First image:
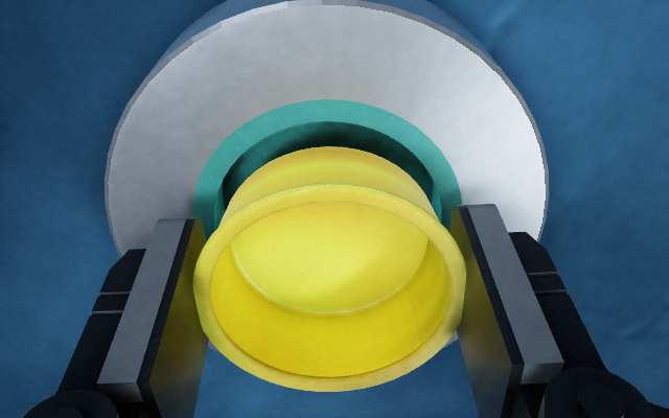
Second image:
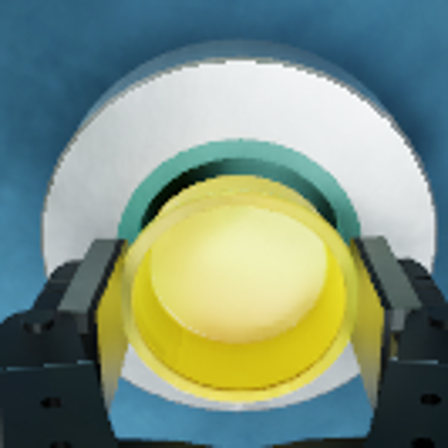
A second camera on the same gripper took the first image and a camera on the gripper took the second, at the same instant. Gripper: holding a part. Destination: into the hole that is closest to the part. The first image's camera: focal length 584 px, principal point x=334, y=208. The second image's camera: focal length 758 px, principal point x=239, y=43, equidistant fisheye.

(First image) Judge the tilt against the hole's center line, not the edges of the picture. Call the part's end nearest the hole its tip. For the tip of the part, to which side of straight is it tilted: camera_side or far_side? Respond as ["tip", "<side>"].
["tip", "camera_side"]
